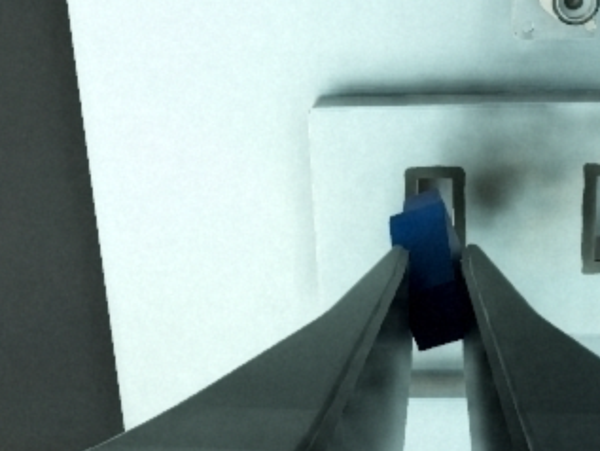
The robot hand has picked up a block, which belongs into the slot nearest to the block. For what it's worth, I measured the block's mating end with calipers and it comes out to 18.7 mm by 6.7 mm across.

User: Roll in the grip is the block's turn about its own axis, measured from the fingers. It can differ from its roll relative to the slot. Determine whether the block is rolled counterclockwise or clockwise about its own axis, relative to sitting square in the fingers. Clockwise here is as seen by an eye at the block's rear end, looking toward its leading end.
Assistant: counterclockwise
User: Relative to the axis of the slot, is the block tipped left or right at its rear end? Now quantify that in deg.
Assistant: 0.8 degrees left
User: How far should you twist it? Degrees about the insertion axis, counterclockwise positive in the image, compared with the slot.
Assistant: -19.0
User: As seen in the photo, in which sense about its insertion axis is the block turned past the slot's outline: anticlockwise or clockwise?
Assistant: anticlockwise
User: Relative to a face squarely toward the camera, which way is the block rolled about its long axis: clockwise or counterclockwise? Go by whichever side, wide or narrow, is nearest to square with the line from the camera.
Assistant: counterclockwise
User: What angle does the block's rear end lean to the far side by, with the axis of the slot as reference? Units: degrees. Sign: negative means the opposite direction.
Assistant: 1.1
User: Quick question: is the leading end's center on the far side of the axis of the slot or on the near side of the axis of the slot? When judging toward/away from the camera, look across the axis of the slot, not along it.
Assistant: near side
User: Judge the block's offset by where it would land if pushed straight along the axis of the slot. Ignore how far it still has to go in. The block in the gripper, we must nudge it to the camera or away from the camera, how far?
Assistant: Away from the camera, 1.9 mm.
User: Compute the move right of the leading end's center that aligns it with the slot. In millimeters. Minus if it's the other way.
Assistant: -0.5
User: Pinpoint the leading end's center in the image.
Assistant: (438, 235)
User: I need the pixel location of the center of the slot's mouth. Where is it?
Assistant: (435, 223)
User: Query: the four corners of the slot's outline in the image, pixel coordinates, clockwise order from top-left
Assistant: (415, 178), (453, 177), (454, 267), (418, 267)
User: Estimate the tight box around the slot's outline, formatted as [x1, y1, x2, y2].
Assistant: [415, 177, 454, 267]
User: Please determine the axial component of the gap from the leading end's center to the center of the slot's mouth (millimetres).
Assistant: 9.5
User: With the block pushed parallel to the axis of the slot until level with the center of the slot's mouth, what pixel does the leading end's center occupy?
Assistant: (437, 214)
